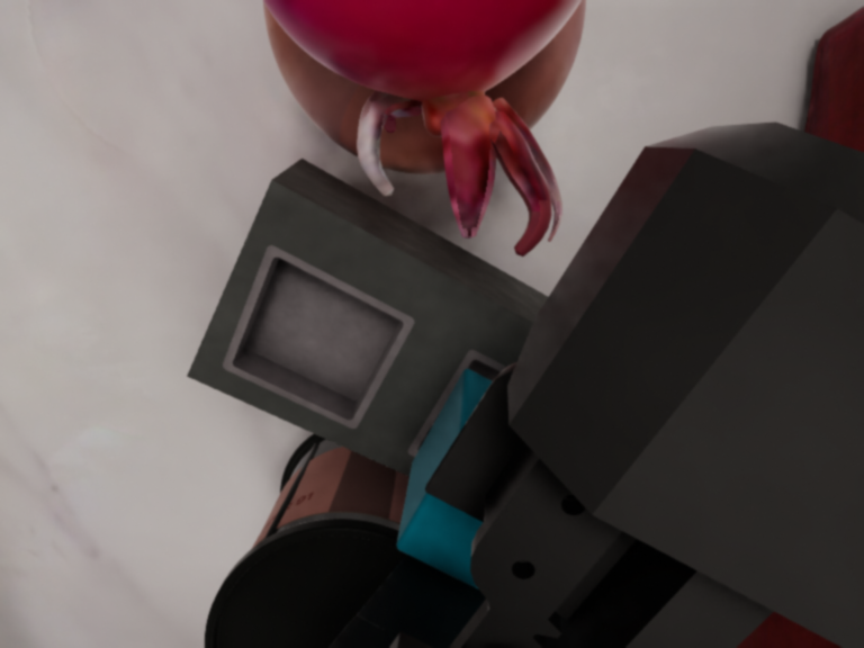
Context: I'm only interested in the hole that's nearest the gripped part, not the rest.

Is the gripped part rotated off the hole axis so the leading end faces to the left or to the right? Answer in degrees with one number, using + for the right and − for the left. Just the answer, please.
3

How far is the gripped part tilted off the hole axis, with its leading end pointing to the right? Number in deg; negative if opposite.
3

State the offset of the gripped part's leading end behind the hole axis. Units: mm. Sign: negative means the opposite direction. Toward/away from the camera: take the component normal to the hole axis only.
-2.5

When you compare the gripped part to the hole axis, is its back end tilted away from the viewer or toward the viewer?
Toward

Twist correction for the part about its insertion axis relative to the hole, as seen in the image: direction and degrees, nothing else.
clockwise 2°

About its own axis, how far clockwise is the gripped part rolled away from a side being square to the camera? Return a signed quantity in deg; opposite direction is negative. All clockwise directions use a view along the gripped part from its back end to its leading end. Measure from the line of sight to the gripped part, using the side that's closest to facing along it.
33

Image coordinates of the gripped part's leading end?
[493, 445]

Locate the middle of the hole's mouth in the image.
[498, 433]

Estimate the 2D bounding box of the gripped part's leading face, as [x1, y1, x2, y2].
[406, 365, 586, 517]

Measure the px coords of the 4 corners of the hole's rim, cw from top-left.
[474, 358], [588, 417], [518, 498], [411, 449]

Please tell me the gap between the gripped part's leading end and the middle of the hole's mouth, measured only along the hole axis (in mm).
9.1 mm

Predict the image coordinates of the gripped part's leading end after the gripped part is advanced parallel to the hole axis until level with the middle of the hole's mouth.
[491, 428]

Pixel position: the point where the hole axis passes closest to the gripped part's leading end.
[500, 451]

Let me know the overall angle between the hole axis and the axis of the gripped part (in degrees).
7°
